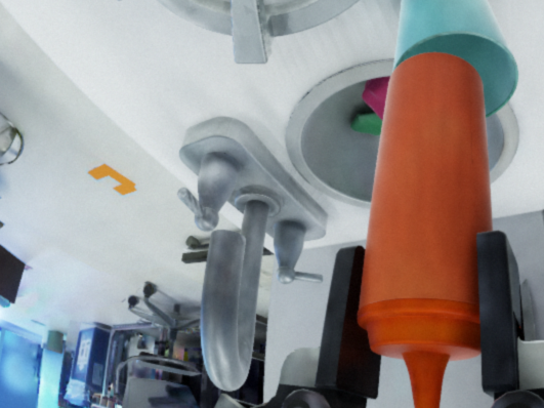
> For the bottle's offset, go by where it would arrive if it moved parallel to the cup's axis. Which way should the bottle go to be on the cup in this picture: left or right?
right

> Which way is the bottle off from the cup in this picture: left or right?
left

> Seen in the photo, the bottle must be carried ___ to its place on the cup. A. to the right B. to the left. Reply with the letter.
A

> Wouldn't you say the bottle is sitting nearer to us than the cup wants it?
Yes

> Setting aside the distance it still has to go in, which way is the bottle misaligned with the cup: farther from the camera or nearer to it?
Nearer

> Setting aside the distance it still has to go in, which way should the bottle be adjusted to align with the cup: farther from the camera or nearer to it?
Farther

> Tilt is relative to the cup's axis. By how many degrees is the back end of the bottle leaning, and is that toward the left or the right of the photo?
5°, toward the left.
